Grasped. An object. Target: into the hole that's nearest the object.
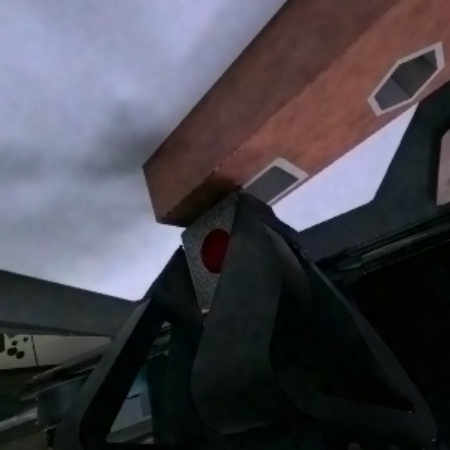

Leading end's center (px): (219, 215)
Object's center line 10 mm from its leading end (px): (226, 234)
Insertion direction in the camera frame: [-0.31, -0.84, 0.45]
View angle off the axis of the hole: 62 degrees
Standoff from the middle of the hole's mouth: 2.2 mm
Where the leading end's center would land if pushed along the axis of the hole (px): (217, 211)
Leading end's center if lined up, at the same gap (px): (256, 201)
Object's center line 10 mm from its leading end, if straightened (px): (226, 234)
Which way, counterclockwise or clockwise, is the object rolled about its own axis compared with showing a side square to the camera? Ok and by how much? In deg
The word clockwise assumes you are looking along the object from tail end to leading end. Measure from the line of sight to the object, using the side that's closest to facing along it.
33 degrees counterclockwise
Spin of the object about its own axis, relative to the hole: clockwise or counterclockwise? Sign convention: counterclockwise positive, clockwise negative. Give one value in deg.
0
